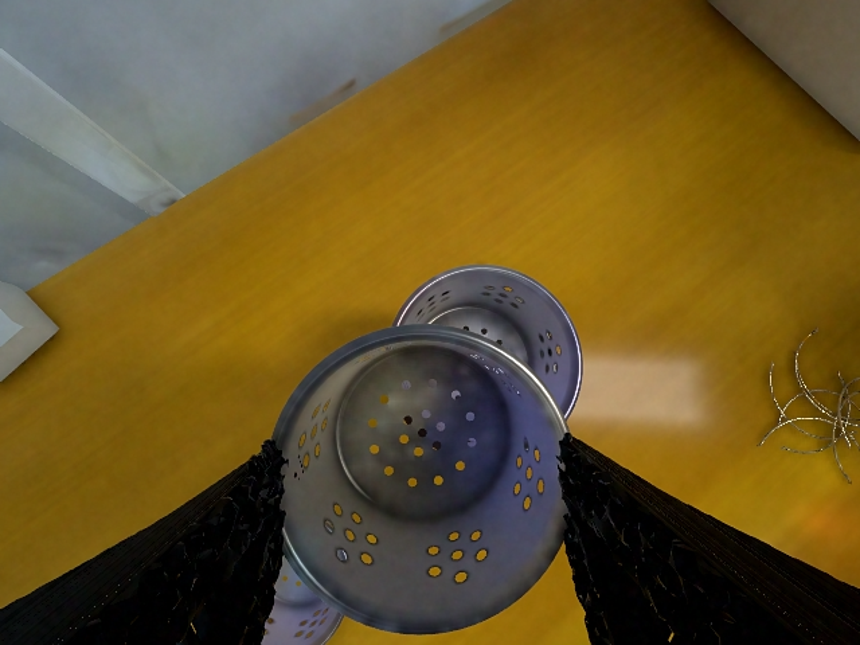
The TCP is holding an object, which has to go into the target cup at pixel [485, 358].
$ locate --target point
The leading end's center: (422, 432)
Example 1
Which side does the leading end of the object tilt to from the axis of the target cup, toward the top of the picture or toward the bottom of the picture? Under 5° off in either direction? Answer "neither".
Up
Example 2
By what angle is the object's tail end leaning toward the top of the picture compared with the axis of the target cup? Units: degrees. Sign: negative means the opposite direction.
-10
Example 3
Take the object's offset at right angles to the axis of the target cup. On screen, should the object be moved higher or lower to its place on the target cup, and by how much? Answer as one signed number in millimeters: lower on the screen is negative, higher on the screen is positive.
+25.5 mm
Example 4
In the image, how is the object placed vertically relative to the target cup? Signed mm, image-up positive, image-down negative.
-25.5 mm
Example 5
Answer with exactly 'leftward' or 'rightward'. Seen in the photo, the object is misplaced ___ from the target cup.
leftward
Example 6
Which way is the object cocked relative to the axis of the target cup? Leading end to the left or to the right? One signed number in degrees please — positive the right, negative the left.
0
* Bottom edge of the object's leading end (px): (422, 519)
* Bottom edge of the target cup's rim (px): (487, 454)
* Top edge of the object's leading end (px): (422, 344)
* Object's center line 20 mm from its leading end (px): (422, 455)
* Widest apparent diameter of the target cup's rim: 186 px
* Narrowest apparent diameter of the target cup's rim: 179 px
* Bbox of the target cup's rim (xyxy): [395, 271, 574, 452]
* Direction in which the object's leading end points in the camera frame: [-0.02, -0.01, 1.00]
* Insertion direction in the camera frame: [-0.02, 0.17, 0.99]
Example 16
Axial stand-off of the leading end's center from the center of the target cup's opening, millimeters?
Hard to tell from nearly end-on: roughly 0 to 12 mm. A look from the side would settle it.
